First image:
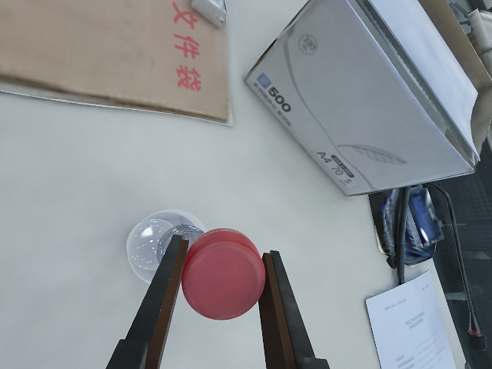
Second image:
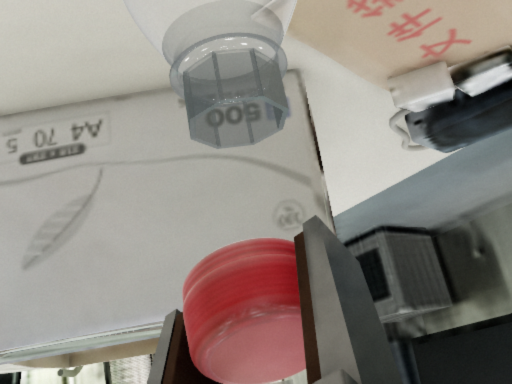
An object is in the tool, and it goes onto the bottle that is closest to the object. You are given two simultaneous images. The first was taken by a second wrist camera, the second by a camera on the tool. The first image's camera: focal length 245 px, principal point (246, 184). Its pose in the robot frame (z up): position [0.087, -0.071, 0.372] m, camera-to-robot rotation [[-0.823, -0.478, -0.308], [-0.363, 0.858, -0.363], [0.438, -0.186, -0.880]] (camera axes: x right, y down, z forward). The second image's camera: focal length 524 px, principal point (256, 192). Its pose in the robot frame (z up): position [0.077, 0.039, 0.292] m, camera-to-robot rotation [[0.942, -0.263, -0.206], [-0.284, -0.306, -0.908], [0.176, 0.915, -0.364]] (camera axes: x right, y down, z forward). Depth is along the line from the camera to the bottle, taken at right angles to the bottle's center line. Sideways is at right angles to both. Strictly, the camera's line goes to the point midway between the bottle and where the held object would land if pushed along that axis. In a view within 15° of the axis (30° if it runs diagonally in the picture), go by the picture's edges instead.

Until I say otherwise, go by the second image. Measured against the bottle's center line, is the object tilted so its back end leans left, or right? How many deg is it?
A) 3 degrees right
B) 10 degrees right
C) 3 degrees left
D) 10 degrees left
A

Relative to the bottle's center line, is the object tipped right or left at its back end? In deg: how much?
right, 3 degrees

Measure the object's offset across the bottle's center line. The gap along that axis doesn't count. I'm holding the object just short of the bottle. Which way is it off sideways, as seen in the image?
Left.

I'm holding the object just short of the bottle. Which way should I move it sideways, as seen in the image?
Right.

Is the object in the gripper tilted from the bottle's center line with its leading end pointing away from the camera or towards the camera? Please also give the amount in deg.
away, 24 degrees

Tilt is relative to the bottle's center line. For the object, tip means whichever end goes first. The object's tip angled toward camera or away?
away
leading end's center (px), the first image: (222, 263)
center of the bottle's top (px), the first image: (192, 252)
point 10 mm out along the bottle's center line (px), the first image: (197, 253)
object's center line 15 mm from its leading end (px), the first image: (224, 279)
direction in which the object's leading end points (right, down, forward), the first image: [-0.14, -0.08, 0.99]
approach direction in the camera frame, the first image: [-0.44, 0.19, 0.88]
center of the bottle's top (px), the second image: (238, 124)
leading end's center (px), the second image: (251, 282)
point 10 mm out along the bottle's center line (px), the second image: (245, 158)
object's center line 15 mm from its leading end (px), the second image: (264, 340)
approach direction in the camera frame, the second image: [-0.18, -0.91, 0.36]
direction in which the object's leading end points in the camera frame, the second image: [-0.20, -0.68, 0.70]
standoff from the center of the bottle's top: 41.3 mm
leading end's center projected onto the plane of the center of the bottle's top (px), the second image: (223, 127)
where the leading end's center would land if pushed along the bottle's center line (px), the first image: (197, 256)
